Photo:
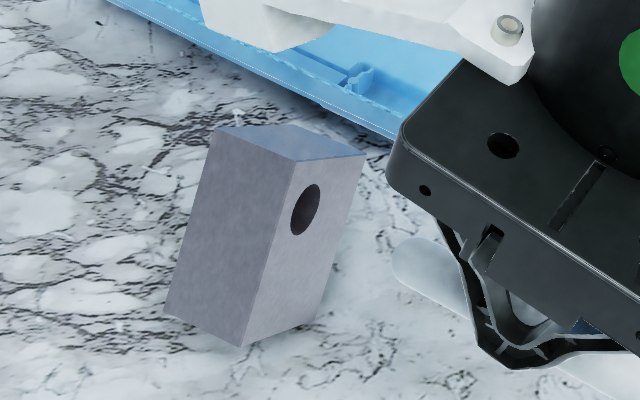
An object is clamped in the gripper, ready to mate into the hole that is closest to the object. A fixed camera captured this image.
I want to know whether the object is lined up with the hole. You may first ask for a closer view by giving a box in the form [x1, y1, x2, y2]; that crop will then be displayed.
[240, 20, 620, 400]
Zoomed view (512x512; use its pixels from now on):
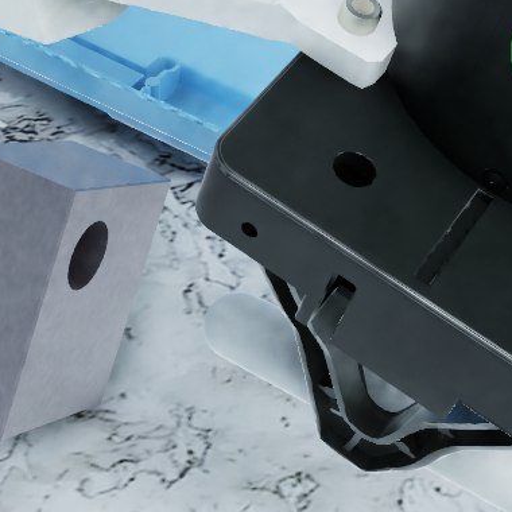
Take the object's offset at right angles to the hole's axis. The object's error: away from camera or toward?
Away from the camera.
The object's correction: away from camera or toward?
Toward the camera.
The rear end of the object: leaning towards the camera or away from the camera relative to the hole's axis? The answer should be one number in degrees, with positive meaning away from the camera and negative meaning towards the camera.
0.0
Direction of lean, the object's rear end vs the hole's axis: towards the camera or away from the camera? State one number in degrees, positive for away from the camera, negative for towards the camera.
0.0
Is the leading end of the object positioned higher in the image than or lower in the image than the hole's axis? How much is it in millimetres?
lower, 0.6 mm
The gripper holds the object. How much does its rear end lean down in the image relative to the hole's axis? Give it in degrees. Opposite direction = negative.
3.7
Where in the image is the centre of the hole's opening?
(88, 255)
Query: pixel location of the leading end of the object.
(209, 311)
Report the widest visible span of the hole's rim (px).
75 px
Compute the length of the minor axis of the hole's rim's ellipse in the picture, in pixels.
30 px
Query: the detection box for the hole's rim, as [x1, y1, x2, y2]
[67, 220, 108, 290]
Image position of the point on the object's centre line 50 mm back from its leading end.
(438, 428)
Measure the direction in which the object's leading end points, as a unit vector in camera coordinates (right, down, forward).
[-0.82, -0.42, 0.40]
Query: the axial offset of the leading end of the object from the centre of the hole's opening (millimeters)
26.7 mm
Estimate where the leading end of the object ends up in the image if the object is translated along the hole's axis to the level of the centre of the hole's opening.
(95, 262)
